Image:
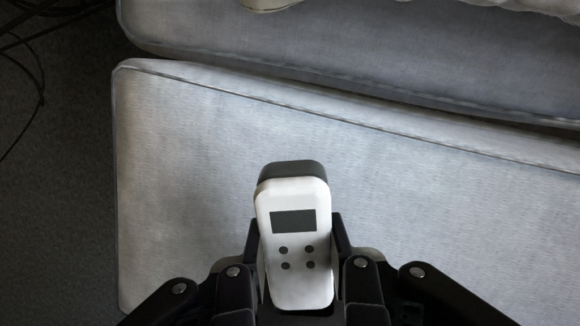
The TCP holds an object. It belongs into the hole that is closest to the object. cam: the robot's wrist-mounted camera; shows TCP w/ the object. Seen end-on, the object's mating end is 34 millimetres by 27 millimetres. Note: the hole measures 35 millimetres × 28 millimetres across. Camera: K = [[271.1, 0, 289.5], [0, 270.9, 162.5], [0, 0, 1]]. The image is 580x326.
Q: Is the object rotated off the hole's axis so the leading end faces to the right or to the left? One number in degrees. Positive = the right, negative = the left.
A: 0
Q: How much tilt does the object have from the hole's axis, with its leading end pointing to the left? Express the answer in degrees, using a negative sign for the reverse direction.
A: 0
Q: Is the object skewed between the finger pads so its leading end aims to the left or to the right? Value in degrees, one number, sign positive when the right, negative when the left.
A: 1
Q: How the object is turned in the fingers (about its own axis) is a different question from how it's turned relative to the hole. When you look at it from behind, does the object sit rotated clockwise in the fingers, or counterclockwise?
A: clockwise
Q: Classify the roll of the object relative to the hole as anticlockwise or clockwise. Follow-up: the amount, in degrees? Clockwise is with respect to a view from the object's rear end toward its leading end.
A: Anticlockwise, 5 deg
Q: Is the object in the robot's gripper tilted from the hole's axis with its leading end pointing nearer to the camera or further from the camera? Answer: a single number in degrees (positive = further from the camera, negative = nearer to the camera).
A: -5
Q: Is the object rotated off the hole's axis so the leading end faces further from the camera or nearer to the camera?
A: Nearer
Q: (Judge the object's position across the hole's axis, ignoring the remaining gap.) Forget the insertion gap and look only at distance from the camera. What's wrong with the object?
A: Too close to the camera.
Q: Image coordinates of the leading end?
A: [302, 291]
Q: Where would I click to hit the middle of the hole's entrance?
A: [304, 292]
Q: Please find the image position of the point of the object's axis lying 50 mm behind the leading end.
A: [295, 222]
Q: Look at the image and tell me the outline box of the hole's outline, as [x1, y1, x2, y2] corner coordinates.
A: [272, 272, 334, 317]
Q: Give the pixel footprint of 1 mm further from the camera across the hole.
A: 1.5
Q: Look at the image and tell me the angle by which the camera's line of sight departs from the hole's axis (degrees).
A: 33 deg
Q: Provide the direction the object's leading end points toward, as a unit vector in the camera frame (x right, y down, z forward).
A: [0.09, 0.89, 0.44]
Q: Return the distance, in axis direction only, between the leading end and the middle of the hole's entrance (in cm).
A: 0.63 cm
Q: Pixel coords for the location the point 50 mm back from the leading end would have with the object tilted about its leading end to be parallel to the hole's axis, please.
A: [296, 228]
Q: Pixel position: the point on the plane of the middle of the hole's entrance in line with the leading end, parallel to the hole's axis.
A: [303, 297]
